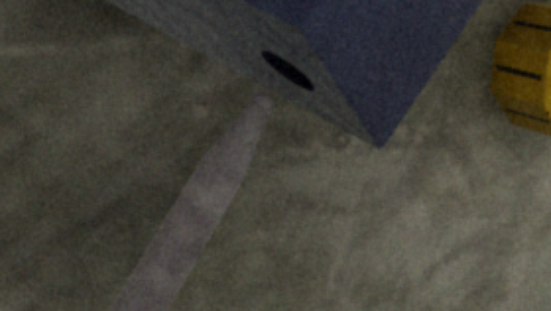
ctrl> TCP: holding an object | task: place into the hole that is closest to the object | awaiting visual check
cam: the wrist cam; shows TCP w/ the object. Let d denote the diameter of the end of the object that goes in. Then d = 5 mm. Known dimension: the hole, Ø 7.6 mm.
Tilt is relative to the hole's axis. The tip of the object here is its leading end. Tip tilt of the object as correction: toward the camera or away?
As correction, the tip should be tilted 15° toward the camera.

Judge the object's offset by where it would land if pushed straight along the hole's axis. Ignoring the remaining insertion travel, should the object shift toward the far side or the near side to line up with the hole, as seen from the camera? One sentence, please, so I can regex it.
It should shift toward the far side.

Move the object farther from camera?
Yes

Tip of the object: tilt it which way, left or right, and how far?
5° to the right

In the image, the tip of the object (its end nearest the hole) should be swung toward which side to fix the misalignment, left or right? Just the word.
right
